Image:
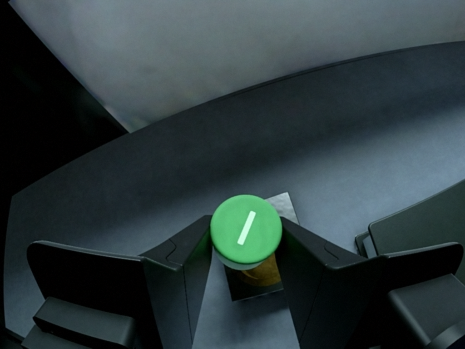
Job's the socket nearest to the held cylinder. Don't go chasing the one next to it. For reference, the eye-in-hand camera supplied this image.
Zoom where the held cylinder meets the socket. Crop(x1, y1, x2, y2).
crop(160, 189, 320, 349)
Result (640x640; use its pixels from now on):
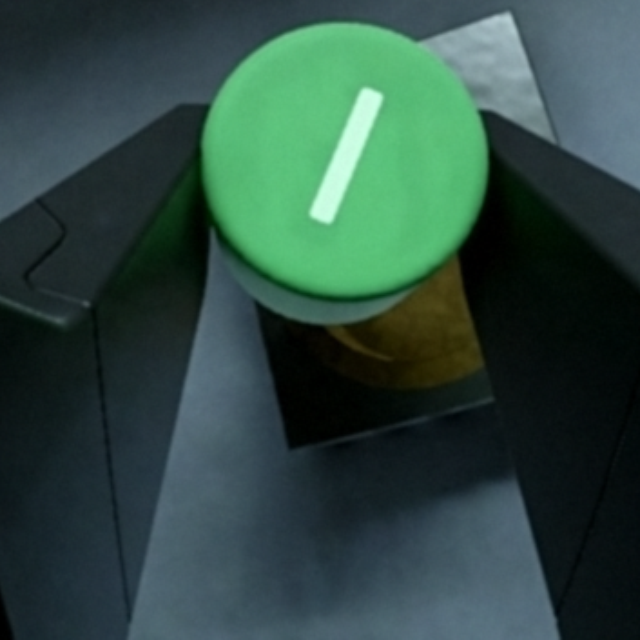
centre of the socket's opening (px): x=406, y=245
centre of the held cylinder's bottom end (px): x=328, y=212
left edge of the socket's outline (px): x=293, y=251
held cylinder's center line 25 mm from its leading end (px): x=344, y=163
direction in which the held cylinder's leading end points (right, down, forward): [-0.03, 0.46, 0.89]

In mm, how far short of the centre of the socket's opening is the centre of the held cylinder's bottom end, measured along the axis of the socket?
Unclear from nearly end-on: about 9 to 24 mm. A look from the side would settle it.
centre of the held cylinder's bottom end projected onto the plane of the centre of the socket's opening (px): x=357, y=235

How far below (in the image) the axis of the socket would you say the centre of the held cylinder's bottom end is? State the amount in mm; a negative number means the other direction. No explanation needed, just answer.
-1.9
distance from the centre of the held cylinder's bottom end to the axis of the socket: 7.2 mm
